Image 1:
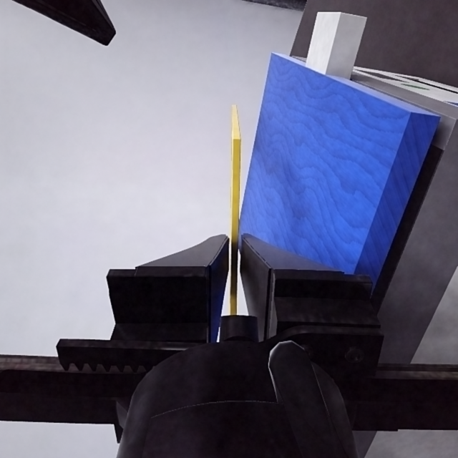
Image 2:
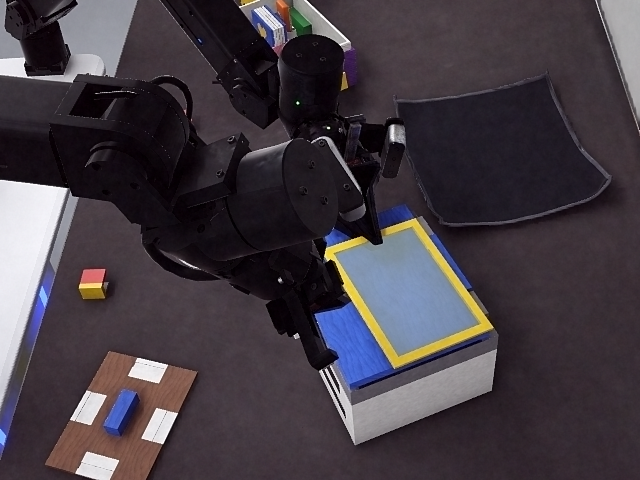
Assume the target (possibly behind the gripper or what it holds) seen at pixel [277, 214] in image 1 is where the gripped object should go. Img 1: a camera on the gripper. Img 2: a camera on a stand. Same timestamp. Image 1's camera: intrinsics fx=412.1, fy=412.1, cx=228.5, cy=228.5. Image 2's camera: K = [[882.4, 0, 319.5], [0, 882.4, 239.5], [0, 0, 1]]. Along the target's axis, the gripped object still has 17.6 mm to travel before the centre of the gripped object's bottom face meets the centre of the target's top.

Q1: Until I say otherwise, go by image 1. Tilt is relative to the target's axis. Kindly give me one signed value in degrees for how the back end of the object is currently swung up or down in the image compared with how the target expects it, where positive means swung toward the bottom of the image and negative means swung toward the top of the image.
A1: +4.9°
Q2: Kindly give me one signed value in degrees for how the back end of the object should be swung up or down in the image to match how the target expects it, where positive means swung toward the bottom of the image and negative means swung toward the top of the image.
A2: -4.9°
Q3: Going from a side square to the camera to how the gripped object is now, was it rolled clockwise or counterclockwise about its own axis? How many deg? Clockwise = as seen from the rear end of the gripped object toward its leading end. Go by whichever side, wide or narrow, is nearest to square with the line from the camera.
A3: clockwise, 19.0°
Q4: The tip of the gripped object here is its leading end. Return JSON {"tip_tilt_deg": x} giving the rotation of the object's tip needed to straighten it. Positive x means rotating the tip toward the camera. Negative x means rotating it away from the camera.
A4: {"tip_tilt_deg": -10.1}
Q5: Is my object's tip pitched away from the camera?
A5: No.
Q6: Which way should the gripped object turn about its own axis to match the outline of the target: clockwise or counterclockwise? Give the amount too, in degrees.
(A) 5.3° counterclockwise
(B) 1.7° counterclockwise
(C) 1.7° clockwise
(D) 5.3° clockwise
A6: D
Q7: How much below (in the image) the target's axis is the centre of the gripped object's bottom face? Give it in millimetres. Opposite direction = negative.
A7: -2
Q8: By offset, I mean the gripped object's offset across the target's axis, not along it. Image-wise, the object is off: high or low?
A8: High
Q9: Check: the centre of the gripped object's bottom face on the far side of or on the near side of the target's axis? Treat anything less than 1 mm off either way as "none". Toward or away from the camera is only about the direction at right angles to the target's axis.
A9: far side
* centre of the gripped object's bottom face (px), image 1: [236, 206]
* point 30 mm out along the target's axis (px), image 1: [223, 208]
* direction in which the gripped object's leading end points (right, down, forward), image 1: [1.00, 0.01, 0.00]
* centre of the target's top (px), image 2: [383, 284]
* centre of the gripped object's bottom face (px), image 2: [405, 289]
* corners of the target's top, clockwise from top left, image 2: [279, 246], [412, 200], [499, 326], [349, 384]
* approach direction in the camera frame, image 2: [0.08, 0.67, 0.74]
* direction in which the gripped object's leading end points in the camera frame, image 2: [-0.11, 0.62, 0.77]
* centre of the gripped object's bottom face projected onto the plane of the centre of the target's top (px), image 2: [405, 301]
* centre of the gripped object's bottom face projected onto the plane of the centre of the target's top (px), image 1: [264, 209]
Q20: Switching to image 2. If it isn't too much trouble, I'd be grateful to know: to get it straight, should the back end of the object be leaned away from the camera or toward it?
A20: Away
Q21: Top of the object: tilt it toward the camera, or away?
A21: Away
